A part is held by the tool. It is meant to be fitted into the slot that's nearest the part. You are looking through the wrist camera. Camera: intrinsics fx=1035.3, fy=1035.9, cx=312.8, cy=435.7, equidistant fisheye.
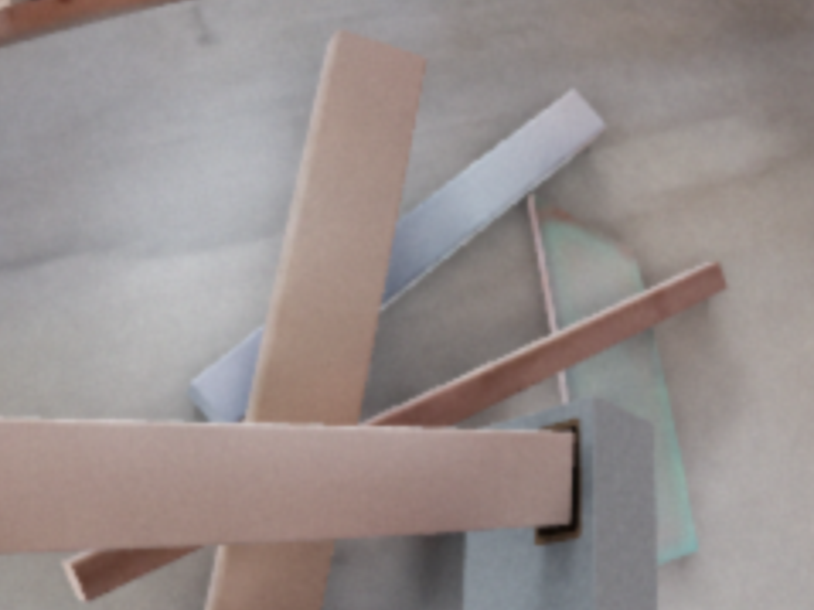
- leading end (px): (559, 477)
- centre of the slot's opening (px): (557, 481)
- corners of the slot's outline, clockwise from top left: (538, 435), (577, 425), (578, 530), (537, 538)
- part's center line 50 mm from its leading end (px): (433, 480)
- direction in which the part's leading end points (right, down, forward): [0.82, 0.01, 0.58]
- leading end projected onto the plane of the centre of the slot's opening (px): (566, 480)
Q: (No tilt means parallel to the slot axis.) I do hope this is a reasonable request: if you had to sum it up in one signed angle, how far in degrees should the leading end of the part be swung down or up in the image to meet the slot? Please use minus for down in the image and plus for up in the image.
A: -14°
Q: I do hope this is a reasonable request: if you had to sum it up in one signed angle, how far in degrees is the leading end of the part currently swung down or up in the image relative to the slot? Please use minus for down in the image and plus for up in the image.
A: +14°
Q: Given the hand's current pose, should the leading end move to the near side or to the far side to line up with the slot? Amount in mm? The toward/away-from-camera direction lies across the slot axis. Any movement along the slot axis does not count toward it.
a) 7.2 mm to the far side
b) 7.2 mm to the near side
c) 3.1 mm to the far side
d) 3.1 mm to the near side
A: c
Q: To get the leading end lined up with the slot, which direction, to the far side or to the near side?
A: far side
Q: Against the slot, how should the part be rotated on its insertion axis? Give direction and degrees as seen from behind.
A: Anticlockwise 14°
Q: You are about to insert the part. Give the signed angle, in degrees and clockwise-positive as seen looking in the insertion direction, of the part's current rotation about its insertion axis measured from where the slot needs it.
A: +14°
